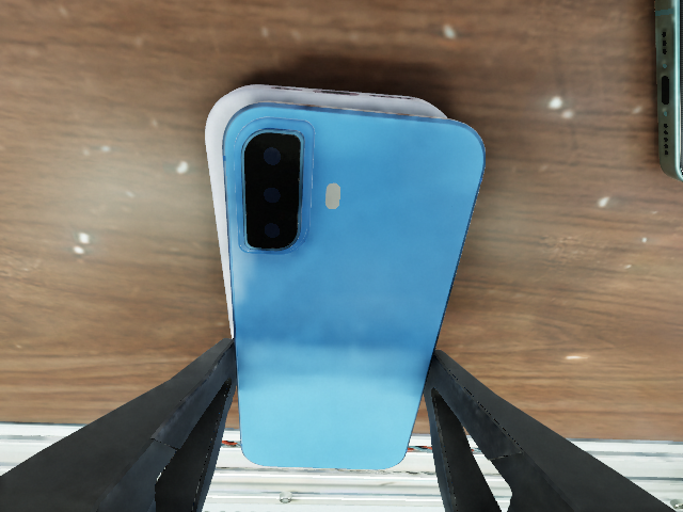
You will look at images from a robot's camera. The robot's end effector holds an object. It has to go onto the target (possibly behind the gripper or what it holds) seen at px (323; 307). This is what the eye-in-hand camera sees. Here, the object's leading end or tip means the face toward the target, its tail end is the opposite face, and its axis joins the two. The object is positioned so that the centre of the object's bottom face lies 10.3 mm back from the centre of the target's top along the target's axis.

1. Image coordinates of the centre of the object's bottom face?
[336, 325]
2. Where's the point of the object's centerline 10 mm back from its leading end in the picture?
[337, 344]
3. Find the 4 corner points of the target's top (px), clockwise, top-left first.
[196, 86], [469, 107], [388, 421], [241, 417]
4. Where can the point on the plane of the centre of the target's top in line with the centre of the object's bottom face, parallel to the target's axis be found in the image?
[336, 306]
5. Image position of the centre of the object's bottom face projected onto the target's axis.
[322, 325]
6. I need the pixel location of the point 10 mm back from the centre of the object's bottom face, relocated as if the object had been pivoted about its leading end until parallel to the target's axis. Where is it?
[337, 346]
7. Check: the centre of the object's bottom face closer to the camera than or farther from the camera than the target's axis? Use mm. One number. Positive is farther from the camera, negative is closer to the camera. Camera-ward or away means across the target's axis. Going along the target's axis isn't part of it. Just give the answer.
-0.2
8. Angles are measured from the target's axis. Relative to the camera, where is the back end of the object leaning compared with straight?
Toward the camera
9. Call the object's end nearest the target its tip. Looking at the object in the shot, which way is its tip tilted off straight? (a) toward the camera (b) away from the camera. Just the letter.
b
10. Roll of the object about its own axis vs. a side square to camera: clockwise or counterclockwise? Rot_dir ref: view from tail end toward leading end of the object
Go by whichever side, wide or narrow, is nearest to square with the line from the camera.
Clockwise
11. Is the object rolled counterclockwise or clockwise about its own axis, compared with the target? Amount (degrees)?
1° clockwise
